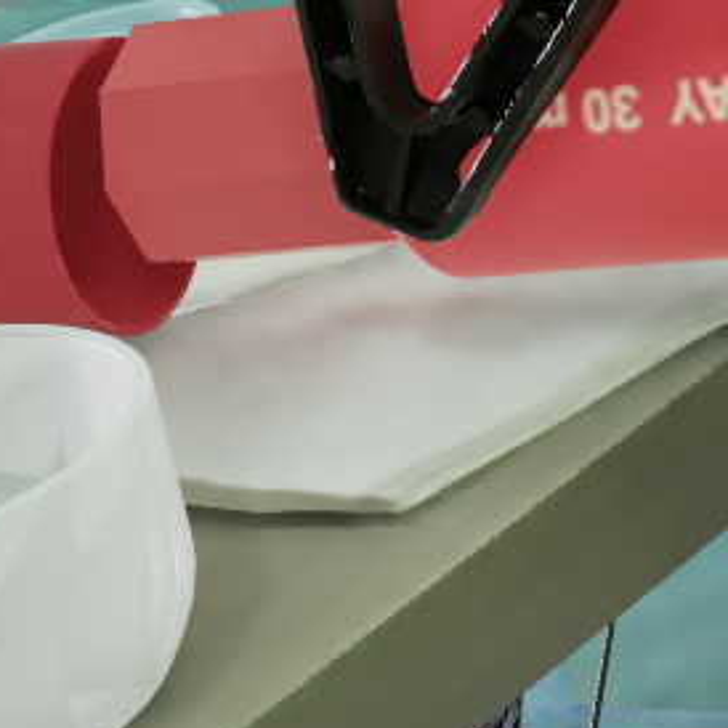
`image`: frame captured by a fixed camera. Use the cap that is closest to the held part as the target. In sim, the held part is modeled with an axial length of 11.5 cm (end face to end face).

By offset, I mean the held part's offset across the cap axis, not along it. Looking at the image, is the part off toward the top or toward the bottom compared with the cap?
It's off toward the top of the image.
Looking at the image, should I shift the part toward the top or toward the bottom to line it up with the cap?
Shift it toward the bottom of the image.
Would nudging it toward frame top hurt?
Yes
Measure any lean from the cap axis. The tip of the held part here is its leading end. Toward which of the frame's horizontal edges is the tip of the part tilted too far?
Toward the bottom edge
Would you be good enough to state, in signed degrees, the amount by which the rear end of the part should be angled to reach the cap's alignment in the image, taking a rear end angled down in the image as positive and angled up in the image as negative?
+3°
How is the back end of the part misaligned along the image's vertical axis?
Tilted up
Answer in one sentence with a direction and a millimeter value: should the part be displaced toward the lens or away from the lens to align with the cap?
It should be displaced 1.8 mm toward the lens.
